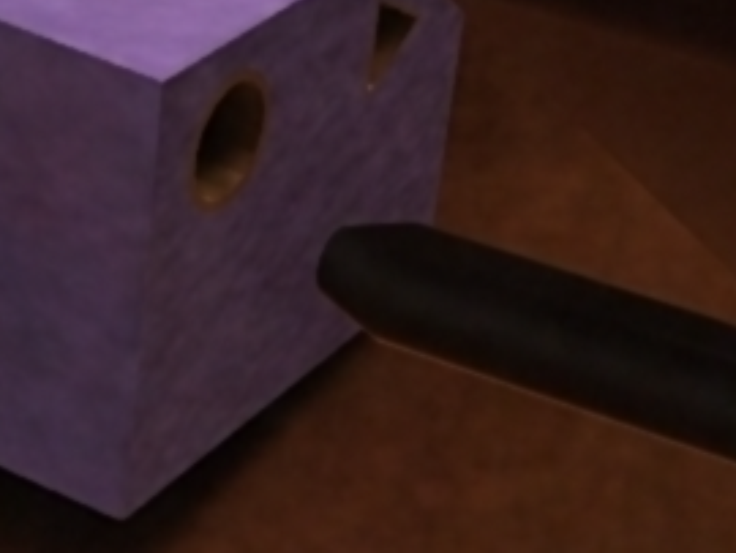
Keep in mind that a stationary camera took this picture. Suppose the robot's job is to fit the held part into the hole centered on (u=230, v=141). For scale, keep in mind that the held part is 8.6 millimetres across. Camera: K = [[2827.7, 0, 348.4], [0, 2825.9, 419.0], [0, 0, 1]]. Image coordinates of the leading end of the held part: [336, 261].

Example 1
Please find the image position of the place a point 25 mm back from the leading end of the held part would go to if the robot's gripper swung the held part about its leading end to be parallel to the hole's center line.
[653, 386]
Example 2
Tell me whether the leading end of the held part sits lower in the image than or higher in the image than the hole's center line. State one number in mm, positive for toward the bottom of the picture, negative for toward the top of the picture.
+5.3
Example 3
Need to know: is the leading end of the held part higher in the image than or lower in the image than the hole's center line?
Lower
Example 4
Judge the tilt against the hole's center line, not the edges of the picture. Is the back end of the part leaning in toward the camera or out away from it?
toward
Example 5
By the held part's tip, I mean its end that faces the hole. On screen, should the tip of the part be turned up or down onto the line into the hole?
up
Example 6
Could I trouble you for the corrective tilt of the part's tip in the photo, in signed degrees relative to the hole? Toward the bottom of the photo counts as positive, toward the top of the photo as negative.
-3°
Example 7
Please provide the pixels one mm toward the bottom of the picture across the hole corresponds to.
13.4
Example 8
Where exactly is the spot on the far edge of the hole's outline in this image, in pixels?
[255, 152]
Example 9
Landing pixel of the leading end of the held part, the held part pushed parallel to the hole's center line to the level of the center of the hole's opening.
[164, 192]
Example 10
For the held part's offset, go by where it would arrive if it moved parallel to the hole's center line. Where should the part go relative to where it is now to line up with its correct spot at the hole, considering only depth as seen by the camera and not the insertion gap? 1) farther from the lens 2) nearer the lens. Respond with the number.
1
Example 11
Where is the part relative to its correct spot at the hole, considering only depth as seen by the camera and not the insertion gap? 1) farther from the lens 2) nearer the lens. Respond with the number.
2
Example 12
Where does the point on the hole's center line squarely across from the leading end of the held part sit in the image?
[398, 206]
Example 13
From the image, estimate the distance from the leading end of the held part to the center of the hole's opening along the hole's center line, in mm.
14.6 mm
